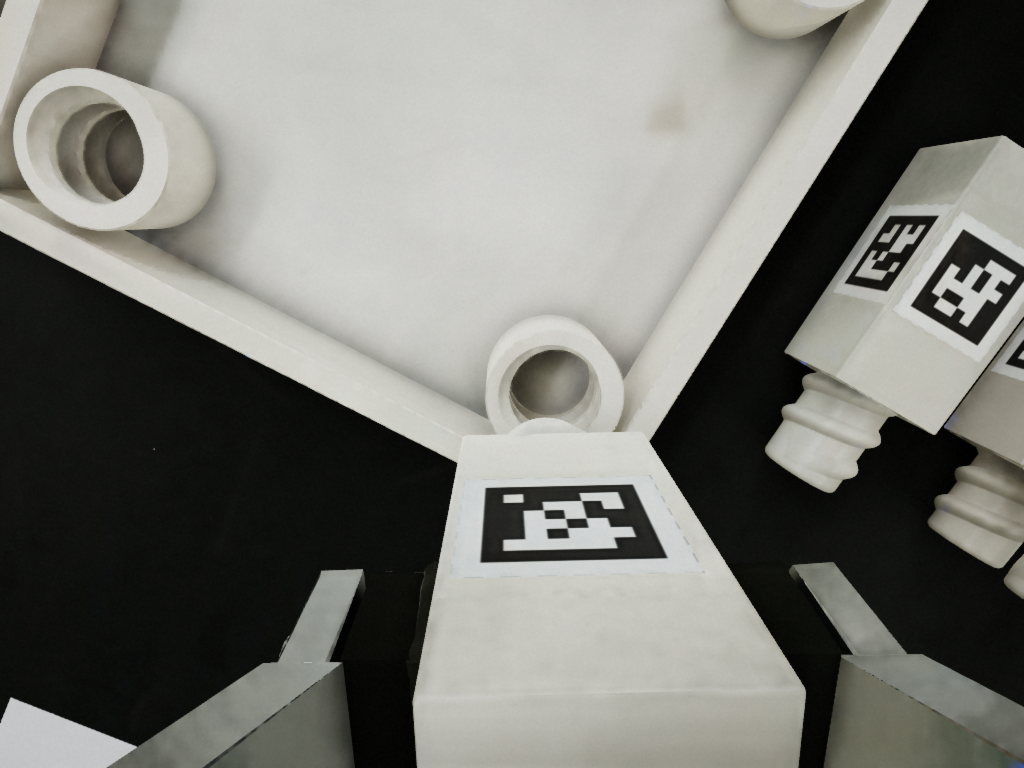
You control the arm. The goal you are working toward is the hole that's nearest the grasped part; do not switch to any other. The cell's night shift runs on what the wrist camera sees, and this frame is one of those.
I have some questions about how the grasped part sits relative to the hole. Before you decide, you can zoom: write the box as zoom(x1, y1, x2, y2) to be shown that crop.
zoom(340, 298, 810, 768)
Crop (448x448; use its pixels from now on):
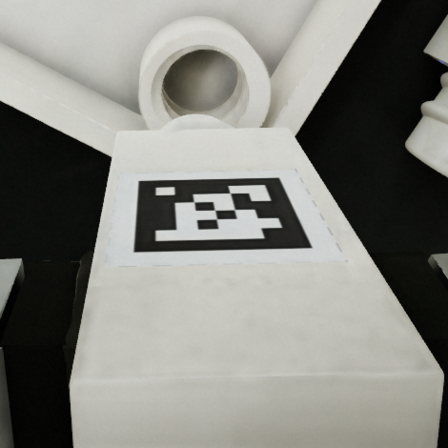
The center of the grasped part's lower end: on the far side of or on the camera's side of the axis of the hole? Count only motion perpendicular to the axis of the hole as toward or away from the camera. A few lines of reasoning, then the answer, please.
Leading end at (195, 156), hole at (201, 92)
Gap along the axis ≈ 18.9 mm
Pushed straight in, it lands at (190, 128)
Its miss has a component of 32.6 px away from the camera
Scale that way ≈ 3.9 px/mm
Offset = 32.6 / 3.9 = 8.4 mm
Answer: Far side
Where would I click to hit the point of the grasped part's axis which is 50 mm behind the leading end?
(216, 283)
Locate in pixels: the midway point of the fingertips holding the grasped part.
(222, 303)
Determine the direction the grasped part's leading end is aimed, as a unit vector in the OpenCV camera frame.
[-0.01, -0.25, 0.97]
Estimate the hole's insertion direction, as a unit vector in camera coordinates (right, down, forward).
[-0.02, -0.25, 0.97]
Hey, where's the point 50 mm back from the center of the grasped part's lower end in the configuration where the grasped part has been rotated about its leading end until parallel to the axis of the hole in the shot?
(218, 283)
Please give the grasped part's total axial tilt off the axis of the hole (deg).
0°
